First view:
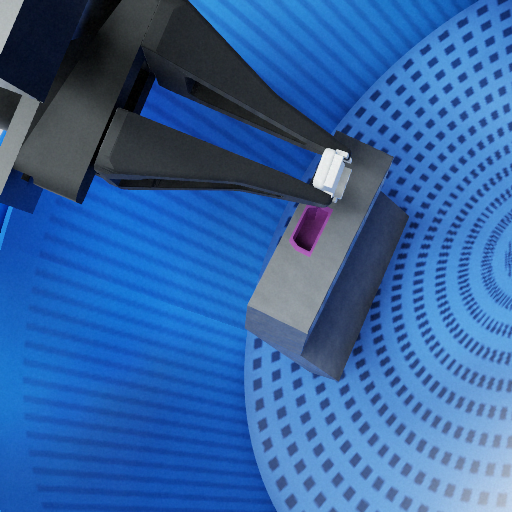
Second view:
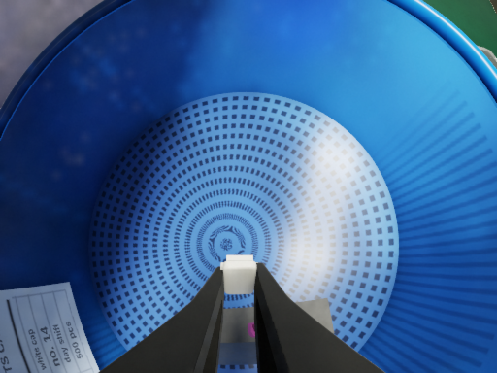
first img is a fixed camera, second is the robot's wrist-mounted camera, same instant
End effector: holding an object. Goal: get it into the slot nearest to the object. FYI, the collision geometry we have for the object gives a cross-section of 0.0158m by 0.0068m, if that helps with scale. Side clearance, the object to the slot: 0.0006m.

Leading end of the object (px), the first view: (337, 182)
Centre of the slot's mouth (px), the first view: (309, 227)
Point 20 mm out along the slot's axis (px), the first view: (314, 210)
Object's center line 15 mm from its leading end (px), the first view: (331, 173)
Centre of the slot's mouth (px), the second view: (265, 329)
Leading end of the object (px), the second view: (238, 289)
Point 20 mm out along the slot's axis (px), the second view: (259, 311)
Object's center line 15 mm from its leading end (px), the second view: (239, 272)
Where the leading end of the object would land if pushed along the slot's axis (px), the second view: (252, 324)
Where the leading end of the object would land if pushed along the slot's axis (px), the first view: (328, 215)
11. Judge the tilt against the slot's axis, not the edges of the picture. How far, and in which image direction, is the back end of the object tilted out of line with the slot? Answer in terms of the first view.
11° to the left
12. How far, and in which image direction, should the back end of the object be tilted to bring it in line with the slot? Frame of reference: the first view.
11° to the right
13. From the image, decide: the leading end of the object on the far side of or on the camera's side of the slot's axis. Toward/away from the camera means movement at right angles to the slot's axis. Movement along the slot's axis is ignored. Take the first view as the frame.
Far side
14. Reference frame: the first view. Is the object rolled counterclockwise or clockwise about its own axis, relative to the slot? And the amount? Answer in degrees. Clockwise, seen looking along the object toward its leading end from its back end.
4 deg counterclockwise
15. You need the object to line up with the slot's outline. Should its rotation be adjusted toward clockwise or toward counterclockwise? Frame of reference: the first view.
It should be adjusted toward clockwise.
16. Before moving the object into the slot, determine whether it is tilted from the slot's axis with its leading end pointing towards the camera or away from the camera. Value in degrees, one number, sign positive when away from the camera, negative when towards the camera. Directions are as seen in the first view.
13
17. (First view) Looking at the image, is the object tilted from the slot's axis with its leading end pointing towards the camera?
No
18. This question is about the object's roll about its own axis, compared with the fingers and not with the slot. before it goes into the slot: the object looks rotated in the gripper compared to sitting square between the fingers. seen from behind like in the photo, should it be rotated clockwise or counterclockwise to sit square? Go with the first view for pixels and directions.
clockwise
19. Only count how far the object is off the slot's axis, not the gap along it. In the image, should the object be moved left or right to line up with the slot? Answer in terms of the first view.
Left
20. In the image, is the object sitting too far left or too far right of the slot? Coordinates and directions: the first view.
Right
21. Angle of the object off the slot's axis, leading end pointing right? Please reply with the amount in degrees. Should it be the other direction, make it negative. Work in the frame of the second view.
-11
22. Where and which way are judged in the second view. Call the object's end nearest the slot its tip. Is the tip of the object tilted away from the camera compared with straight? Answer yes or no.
yes
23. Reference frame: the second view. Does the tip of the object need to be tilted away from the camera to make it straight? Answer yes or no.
no
